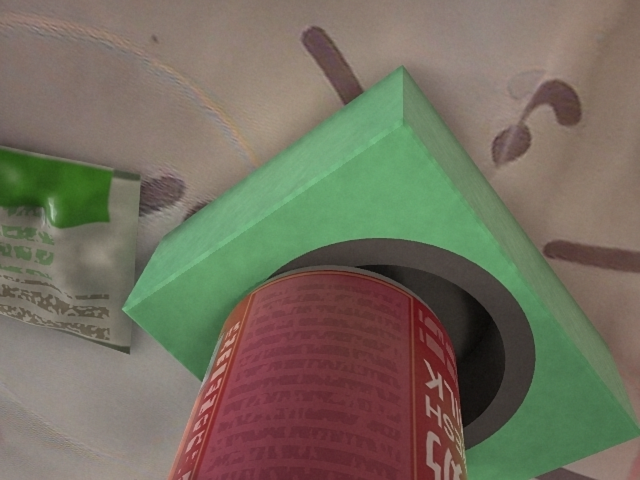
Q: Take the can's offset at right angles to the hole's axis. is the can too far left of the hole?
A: yes
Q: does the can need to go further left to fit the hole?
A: no
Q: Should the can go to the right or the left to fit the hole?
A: It should go to the right.
